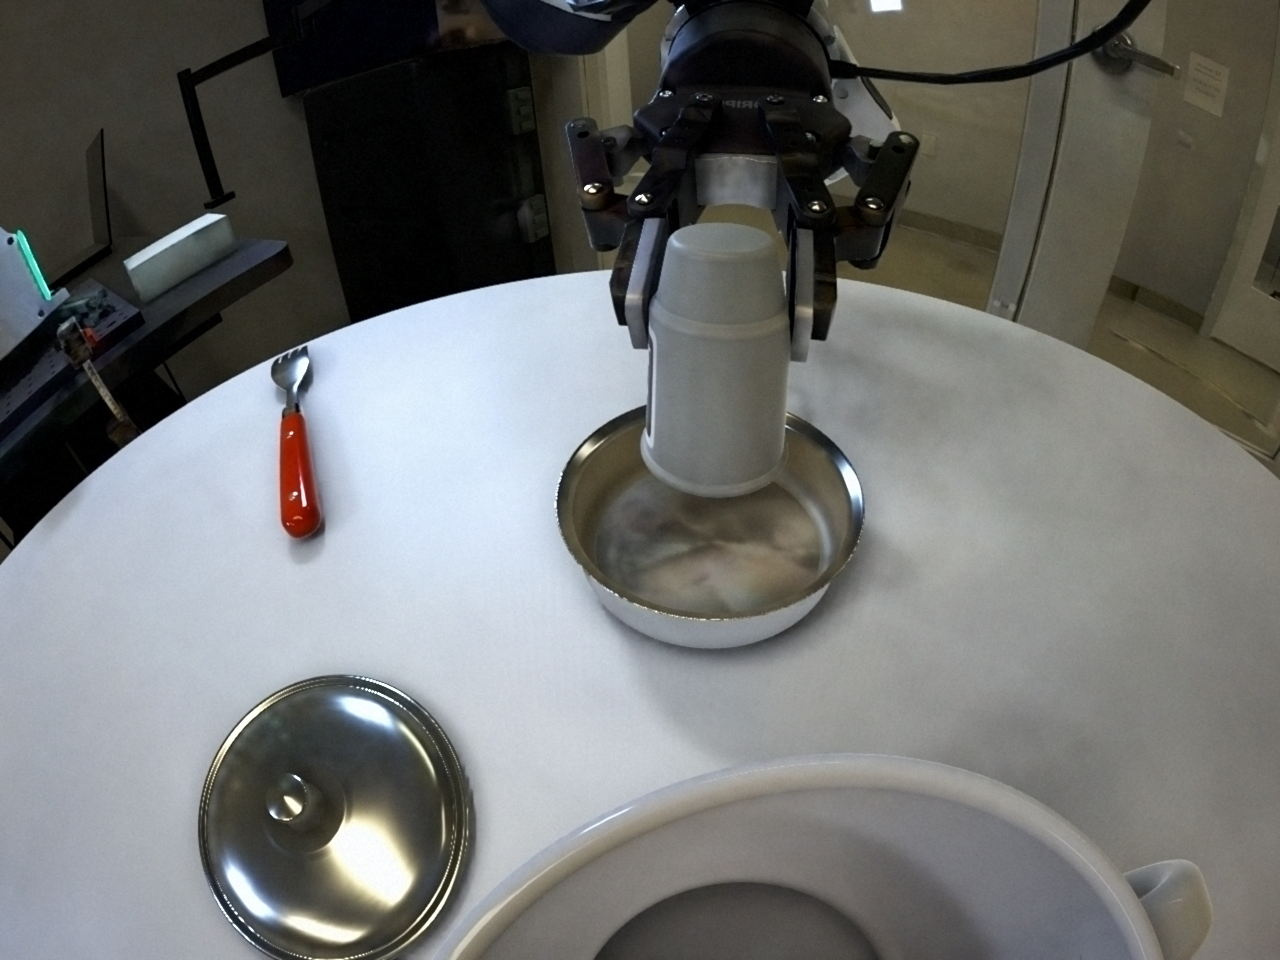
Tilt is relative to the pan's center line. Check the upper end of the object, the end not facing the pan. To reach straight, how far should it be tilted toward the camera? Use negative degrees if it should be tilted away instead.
2°
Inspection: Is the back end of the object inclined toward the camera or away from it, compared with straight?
The back end is inclined 2° away from the camera.
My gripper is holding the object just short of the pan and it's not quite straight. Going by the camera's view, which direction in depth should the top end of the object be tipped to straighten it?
Toward the camera
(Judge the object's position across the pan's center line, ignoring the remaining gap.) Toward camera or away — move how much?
8 mm toward the camera.
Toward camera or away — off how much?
8 mm away from the camera.
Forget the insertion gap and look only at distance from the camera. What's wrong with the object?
Too far from the camera.
